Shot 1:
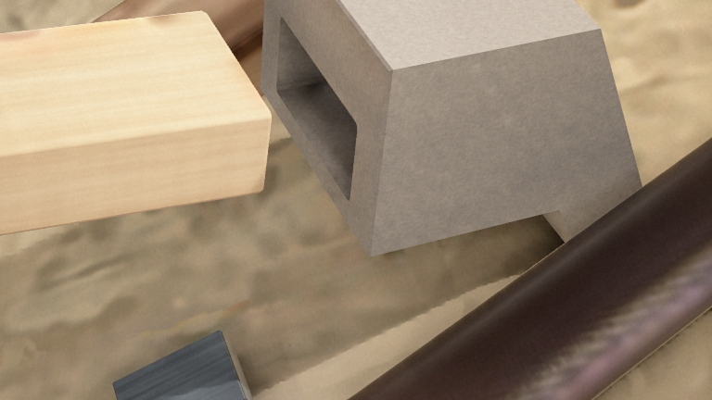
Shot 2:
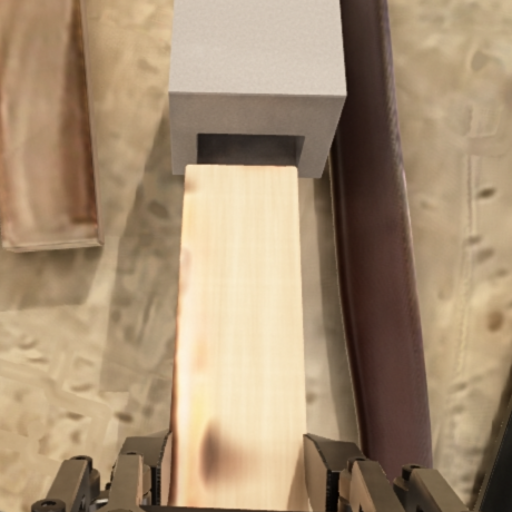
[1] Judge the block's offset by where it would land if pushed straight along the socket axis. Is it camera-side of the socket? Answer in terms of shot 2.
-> Yes.
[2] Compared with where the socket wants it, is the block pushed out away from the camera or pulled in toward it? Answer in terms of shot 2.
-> Pulled in
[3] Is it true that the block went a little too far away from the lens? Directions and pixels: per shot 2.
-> No
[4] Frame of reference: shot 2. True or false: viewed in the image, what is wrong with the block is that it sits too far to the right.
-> False
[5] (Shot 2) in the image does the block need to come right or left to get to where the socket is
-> right
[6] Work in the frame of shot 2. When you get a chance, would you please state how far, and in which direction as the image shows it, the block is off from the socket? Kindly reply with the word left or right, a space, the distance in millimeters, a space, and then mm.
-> left 3.8 mm
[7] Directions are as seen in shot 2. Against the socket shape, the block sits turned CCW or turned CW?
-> CCW
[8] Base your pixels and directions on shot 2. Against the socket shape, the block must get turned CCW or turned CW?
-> CW
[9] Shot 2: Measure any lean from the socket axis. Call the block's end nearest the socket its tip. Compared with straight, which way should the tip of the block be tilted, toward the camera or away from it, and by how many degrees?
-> Toward the camera, 4°
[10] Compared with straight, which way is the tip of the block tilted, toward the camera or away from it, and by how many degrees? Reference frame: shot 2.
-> Away from the camera, 4°
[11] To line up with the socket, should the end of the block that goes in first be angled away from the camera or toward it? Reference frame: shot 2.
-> toward
